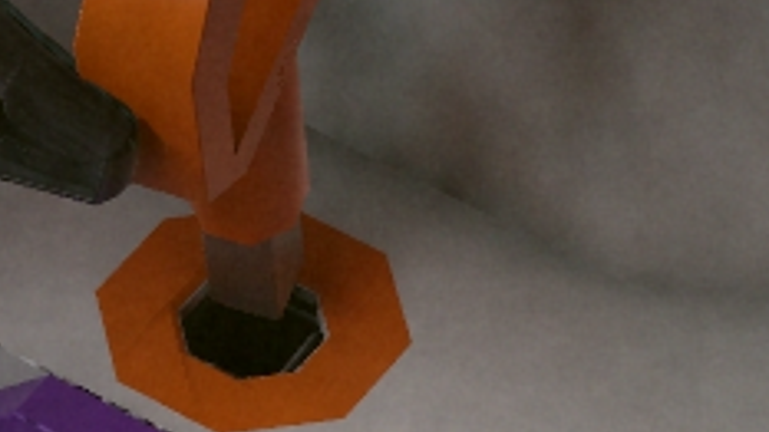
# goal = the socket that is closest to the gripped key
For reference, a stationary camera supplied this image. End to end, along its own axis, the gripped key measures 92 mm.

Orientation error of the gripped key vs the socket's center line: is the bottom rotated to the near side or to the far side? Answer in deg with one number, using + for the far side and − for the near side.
+15.3
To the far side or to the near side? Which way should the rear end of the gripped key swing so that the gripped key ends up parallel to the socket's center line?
Far side
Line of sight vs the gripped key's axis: 28.0°
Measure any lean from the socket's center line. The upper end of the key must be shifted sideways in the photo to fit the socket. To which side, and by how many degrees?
Right, 4.0°
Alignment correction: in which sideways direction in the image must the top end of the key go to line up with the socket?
Right
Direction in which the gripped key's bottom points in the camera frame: [0.04, 0.44, 0.90]
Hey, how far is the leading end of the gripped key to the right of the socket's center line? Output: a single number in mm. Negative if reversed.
+0.5
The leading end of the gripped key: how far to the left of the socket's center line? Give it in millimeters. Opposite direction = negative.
-0.5
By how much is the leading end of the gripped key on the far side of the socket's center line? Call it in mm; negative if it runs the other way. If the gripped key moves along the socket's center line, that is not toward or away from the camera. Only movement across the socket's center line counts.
+1.5
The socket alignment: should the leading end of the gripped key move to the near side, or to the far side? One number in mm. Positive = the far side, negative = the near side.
-1.5
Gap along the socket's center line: 2.4 mm
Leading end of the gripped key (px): (259,291)
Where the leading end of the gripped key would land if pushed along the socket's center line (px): (258,306)
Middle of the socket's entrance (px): (253,317)
